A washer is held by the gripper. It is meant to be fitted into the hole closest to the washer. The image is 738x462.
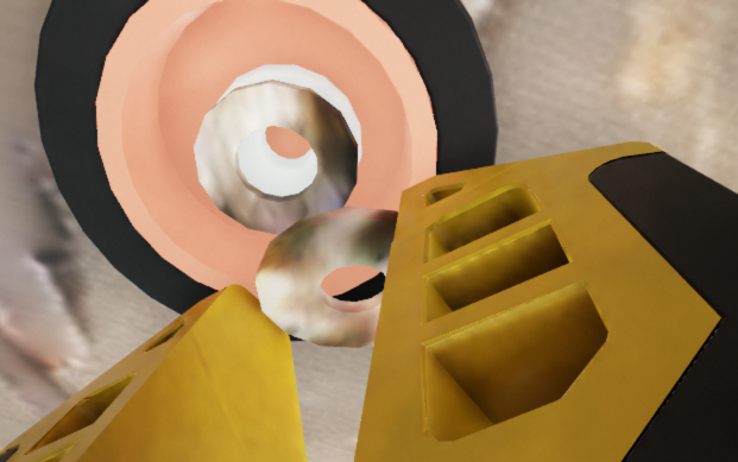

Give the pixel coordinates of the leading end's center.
(354,278)
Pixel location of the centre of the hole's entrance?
(267,161)
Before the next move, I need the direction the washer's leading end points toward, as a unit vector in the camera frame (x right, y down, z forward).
[-0.08, -0.68, 0.73]
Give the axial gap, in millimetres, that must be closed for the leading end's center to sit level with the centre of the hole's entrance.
4.2 mm
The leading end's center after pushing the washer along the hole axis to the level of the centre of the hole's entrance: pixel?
(355,263)
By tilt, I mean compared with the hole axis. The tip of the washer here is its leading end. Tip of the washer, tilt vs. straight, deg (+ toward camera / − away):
9°
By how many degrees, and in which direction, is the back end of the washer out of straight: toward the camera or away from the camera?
9°, away from the camera
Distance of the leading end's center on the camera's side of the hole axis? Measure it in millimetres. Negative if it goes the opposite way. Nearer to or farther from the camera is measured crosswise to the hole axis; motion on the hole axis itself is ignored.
-14.0
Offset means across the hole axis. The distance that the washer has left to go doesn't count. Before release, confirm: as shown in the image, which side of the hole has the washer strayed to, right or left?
Right
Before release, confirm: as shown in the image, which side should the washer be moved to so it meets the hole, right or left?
Left
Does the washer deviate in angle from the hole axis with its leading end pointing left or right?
Left
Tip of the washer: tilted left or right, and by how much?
Left by 9°
